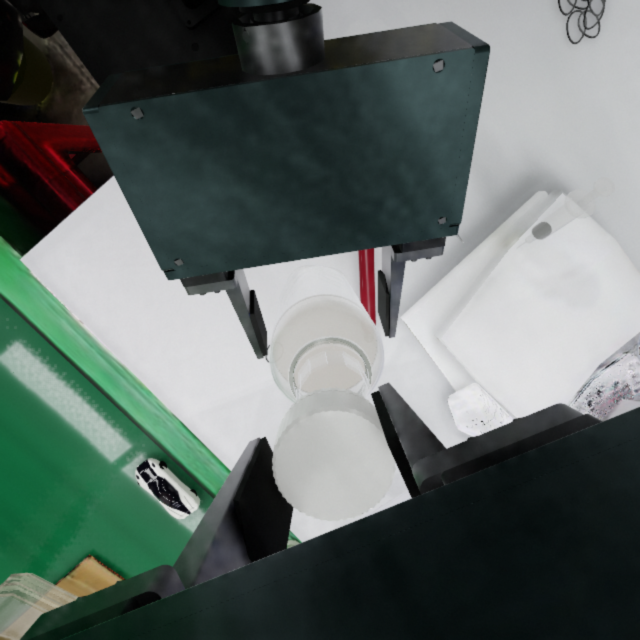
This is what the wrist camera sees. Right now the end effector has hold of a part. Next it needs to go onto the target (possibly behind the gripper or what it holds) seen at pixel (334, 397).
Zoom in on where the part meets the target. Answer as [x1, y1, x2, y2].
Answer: [220, 350, 460, 590]
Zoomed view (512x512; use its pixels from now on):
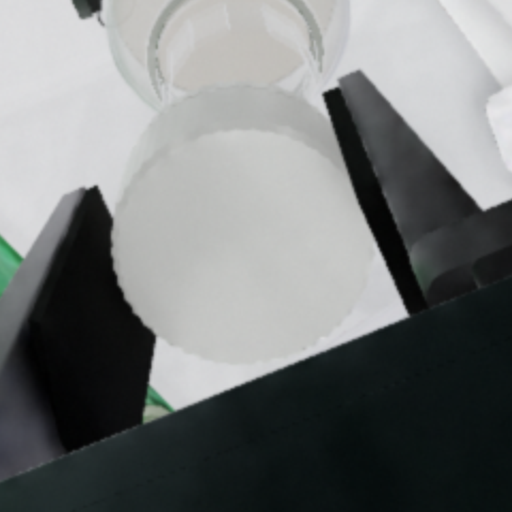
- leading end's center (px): (239, 190)
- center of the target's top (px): (243, 101)
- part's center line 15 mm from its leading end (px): (242, 236)
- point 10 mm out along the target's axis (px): (247, 125)
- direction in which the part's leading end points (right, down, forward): [0.00, -0.16, 0.99]
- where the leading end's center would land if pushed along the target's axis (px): (226, 97)

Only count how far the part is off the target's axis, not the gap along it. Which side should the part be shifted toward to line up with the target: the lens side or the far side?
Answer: the far side

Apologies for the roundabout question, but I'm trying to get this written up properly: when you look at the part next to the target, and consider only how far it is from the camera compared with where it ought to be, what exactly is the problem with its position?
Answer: It's too close to the camera

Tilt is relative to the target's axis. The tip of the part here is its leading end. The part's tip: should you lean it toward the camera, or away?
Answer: toward

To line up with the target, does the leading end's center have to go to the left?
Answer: no

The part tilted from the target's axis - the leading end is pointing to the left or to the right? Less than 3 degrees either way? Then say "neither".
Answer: neither
